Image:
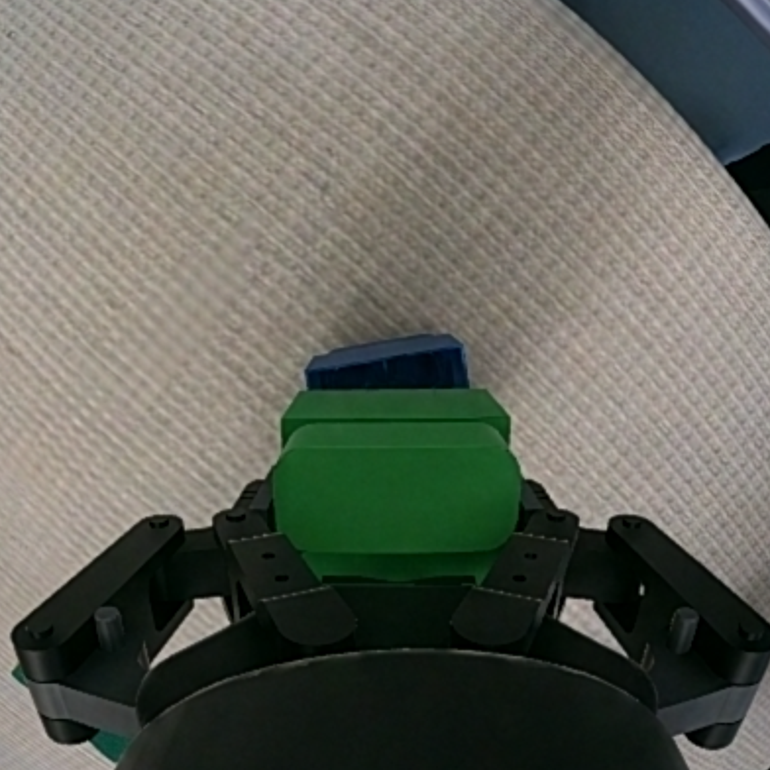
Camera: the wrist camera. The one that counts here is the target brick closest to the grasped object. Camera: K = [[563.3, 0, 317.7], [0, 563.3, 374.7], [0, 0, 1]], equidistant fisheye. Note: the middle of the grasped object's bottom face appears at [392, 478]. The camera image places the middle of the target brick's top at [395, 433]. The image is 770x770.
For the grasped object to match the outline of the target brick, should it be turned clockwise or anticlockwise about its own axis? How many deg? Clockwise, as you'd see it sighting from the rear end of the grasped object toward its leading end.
Anticlockwise, 9 degrees

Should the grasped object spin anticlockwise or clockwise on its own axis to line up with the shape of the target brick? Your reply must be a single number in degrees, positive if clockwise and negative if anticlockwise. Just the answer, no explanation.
-9

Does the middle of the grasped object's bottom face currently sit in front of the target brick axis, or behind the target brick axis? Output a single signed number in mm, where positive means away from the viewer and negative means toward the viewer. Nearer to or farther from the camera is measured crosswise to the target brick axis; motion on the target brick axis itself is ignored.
+6.0

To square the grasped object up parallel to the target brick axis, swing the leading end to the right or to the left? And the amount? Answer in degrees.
Left, 1 degree

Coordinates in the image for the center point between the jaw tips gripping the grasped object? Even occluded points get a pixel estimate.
[393, 495]

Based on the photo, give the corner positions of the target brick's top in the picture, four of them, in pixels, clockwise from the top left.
[303, 369], [463, 343], [481, 493], [331, 516]

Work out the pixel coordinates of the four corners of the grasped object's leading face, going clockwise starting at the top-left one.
[298, 390], [486, 388], [476, 555], [305, 556]

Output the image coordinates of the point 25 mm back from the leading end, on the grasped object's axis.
[394, 507]

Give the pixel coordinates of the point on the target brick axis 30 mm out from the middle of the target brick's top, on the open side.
[400, 458]

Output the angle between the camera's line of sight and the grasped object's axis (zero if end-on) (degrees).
21 degrees

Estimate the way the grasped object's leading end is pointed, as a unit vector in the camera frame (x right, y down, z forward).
[0.11, -0.19, 0.98]

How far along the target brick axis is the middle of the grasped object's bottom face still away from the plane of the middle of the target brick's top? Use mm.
Unclear at this size: about 12 to 35 mm. A closer look would settle it.

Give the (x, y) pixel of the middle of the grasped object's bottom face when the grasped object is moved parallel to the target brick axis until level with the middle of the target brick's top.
[389, 449]

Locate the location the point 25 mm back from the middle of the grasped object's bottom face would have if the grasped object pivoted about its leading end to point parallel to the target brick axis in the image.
[396, 507]

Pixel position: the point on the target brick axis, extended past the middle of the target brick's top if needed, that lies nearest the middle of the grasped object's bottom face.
[400, 460]
